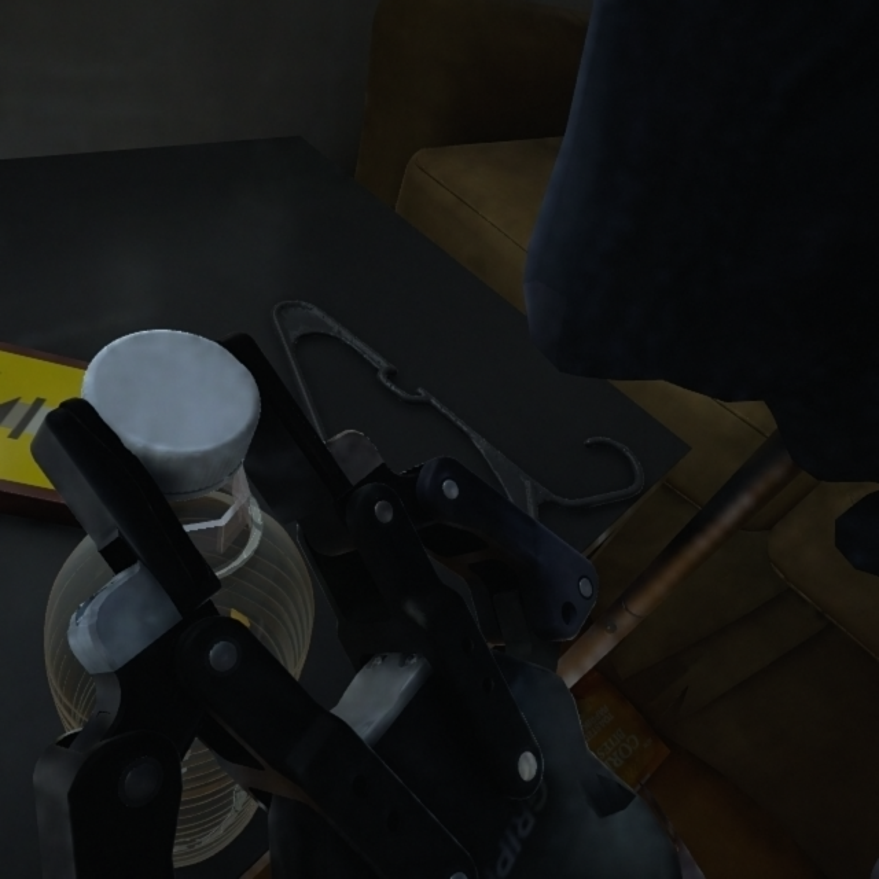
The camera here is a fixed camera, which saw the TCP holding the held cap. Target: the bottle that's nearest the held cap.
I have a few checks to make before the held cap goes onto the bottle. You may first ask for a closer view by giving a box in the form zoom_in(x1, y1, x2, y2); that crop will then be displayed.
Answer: zoom_in(0, 220, 340, 560)
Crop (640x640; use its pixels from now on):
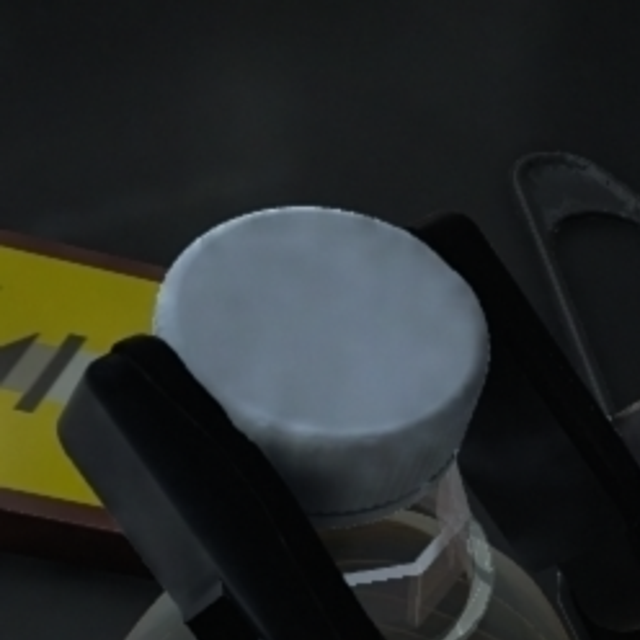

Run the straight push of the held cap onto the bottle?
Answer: Not yet. Swing the held cap's back end 6.8° left and 8.3° away from the camera, pivoting on its bottom. Move the held cap 4.0 mm right and 2.5 mm toward the camera. Then guide it straight on.
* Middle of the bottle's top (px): (358, 497)
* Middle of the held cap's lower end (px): (316, 403)
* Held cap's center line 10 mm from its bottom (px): (329, 343)
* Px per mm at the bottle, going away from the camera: 7.4
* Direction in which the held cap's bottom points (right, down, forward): [-0.43, 0.55, 0.72]
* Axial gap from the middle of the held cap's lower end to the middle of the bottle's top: 12.1 mm
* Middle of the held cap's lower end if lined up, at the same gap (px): (360, 422)
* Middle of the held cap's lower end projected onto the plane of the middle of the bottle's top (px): (317, 480)
